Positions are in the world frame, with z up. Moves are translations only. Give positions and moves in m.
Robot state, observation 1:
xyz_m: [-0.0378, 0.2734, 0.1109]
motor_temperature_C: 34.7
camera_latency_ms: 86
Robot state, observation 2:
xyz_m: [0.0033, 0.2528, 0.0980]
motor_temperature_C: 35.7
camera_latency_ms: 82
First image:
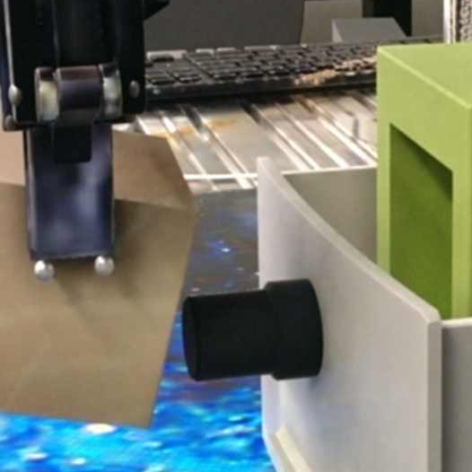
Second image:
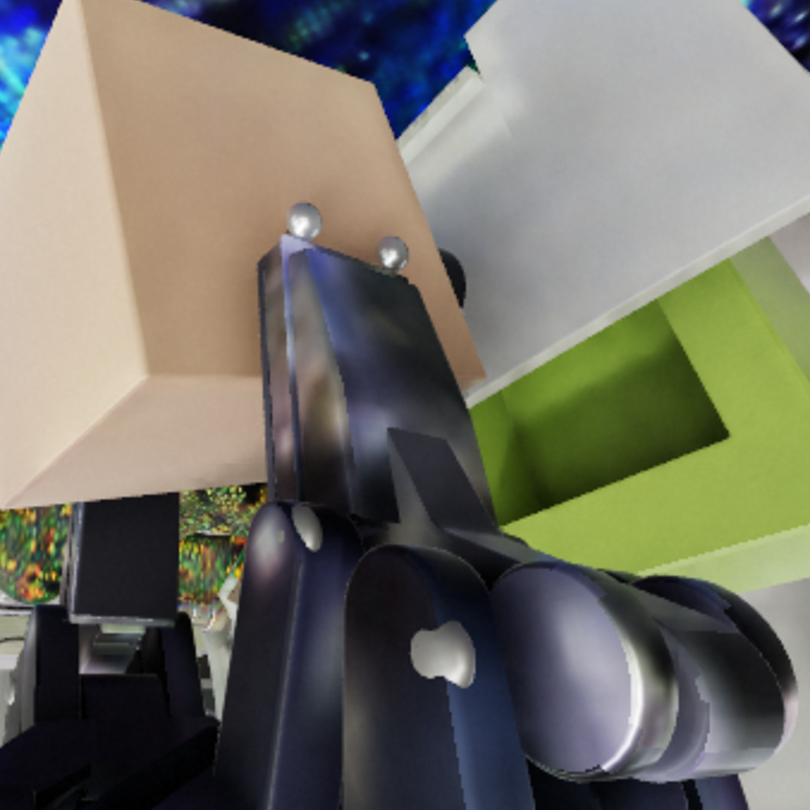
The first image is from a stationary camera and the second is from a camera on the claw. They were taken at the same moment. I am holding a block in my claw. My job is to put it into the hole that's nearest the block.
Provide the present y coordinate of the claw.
0.2528
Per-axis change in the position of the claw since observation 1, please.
[0.0411, -0.0206, -0.0129]
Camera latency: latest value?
82 ms
